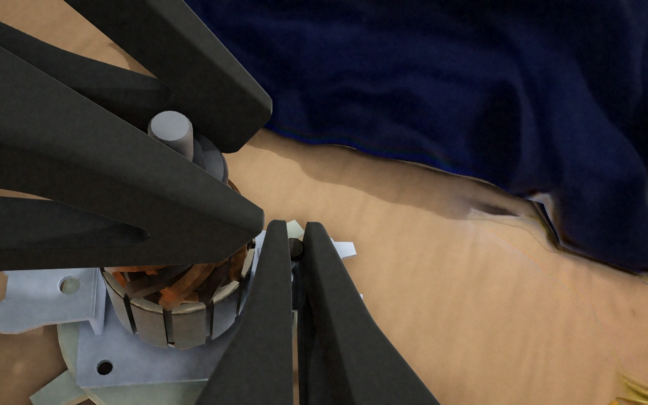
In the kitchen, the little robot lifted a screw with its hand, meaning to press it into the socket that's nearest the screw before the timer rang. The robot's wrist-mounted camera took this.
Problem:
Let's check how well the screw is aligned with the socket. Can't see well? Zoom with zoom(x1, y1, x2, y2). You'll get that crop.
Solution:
zoom(240, 220, 340, 320)
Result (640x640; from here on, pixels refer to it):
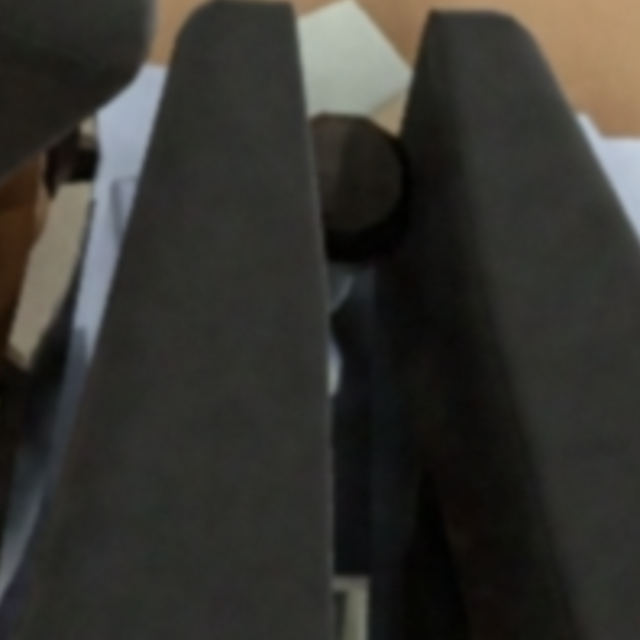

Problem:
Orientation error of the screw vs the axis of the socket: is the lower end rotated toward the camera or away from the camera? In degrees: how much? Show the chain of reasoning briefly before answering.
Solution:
If it were straight, the screw would be seen about 25° from end-on
It's seen about 23° from end-on
Its back end leans 25 - 23 = 2° toward the camera, so its lower end points away from the camera
Answer: Away, 2°

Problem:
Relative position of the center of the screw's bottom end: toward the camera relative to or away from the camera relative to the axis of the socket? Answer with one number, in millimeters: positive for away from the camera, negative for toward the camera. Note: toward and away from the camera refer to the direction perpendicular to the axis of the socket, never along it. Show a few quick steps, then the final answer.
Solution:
Lower end at (307, 286), socket at (282, 362)
Gap along the axis ≈ 0.5 mm
Pushed straight in, it lands at (305, 292)
Its miss has a component of 73.6 px away from the camera
Scale that way ≈ 25.9 px/mm
Offset = 73.6 / 25.9 = 2.8 mm
Answer: 2.8
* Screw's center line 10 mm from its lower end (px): (344, 175)
